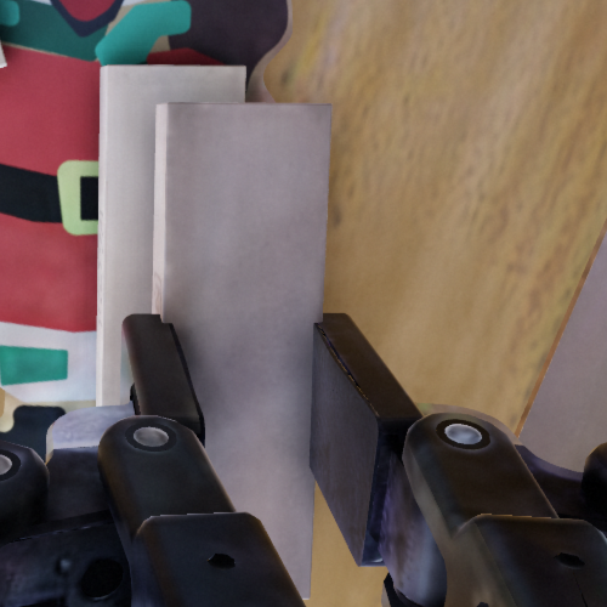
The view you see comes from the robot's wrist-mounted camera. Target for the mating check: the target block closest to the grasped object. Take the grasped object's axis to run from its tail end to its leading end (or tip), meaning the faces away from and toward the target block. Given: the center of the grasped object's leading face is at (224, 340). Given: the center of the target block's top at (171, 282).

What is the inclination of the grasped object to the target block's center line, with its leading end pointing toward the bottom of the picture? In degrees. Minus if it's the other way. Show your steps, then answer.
Leading end at (224, 340)
10 mm back along its center line: (236, 354)
If it were straight, that would be at (237, 355)
The difference has a component of 1.2 px toward the top of the picture
At about 6.32 px/mm, that's 1.2 / 6.32 = 0.2 mm
Its tail end leans asin(0.2 / 10) = 1° that way, so its leading end points toward the bottom of the picture
=> 1

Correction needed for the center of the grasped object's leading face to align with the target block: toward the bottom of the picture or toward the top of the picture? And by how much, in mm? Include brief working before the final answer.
Leading end at (224, 340), target block at (171, 282)
Gap along the axis ≈ 16.9 mm
Pushed straight on, it lands at (206, 319)
Its miss has a component of 36.8 px toward the bottom of the picture
Scale that way ≈ 5.51 px/mm
Offset = 36.8 / 5.51 = 6.7 mm
=> 6.7 mm up

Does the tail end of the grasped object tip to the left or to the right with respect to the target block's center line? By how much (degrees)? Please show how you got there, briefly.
Leading end at (224, 340)
10 mm back along its center line: (236, 354)
If it were straight, that would be at (237, 355)
The difference has a component of 0.9 px to the left
At about 6.46 px/mm, that's 0.9 / 6.46 = 0.1 mm
Its tail end leans asin(0.1 / 10) = 1° that way, so its leading end points to the right
=> 1° left

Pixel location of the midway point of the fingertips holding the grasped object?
(231, 368)

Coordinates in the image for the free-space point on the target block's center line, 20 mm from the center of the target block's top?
(189, 304)

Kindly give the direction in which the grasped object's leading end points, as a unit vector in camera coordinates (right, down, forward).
[-0.01, -0.15, 0.99]
